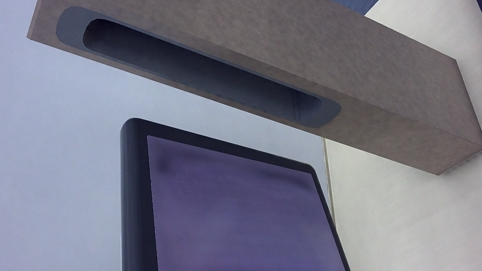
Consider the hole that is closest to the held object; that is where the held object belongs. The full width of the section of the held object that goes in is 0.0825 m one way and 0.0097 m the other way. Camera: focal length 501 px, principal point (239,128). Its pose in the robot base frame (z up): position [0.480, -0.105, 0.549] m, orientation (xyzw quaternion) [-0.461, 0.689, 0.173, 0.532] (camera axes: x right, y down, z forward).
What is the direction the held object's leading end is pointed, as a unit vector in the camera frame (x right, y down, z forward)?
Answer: [-0.17, -0.72, 0.68]
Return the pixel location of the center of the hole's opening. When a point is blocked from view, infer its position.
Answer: (212,75)
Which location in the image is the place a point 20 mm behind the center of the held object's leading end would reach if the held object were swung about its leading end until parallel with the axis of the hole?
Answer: (224,193)
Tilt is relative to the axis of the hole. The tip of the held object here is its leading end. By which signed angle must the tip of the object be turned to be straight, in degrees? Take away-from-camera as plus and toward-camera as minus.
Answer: -8°
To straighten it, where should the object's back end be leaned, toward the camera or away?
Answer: It should be leaned away from the camera.
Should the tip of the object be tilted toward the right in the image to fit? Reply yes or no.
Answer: yes
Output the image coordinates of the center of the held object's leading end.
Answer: (225,146)
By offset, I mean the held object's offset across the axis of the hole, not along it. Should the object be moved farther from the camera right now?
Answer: No
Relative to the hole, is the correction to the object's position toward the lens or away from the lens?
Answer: Toward the lens
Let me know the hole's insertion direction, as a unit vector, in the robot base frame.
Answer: [1.00, 0.01, 0.00]
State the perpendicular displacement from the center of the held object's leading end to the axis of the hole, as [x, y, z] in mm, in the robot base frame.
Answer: [0.3, -24.7, 16.5]
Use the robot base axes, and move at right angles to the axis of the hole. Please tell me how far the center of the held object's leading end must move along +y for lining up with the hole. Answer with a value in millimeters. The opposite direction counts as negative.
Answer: -24.7
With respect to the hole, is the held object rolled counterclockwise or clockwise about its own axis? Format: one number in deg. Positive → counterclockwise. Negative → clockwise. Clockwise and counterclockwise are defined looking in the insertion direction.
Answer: -2
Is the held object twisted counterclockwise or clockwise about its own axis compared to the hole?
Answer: clockwise
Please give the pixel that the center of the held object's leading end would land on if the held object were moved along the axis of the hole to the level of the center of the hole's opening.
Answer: (225,126)
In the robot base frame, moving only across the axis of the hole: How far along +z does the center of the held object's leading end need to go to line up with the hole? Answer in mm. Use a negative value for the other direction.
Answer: 16.5
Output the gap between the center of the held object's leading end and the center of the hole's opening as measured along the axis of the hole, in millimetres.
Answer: 9.7
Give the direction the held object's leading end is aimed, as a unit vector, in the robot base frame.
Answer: [0.98, 0.20, 0.08]
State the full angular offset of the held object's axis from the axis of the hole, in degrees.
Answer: 12
